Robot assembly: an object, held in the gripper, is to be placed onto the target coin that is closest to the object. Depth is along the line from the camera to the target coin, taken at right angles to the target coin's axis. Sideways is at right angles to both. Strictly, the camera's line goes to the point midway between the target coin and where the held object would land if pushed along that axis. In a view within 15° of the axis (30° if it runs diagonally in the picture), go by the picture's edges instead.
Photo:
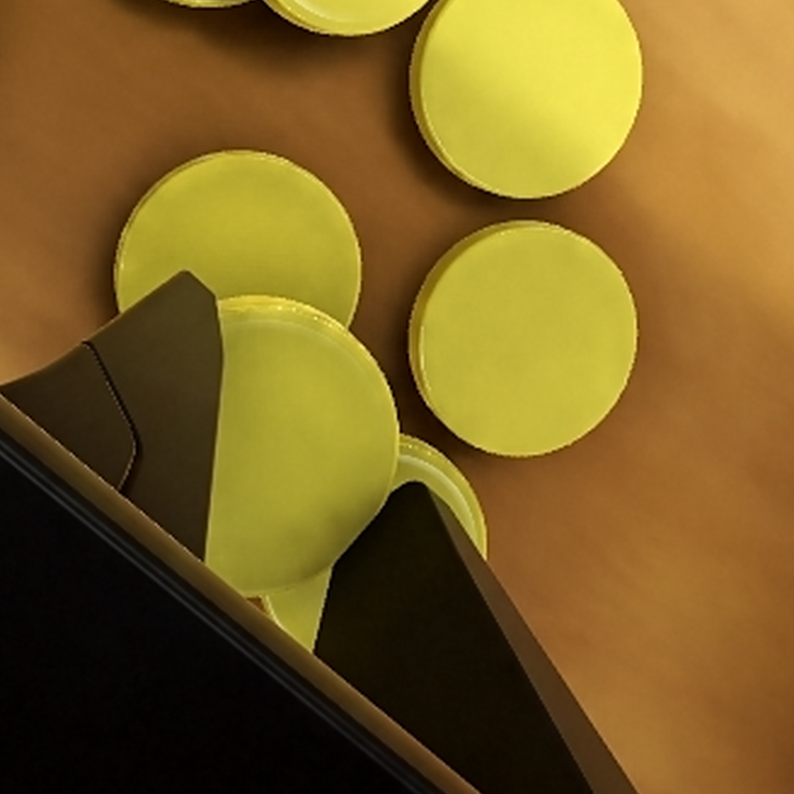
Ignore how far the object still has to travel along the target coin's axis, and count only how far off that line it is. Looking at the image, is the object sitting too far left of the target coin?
Yes
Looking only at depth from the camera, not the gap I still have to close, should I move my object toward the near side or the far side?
Toward the near side.
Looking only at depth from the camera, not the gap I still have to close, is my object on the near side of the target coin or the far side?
It's on the far side.
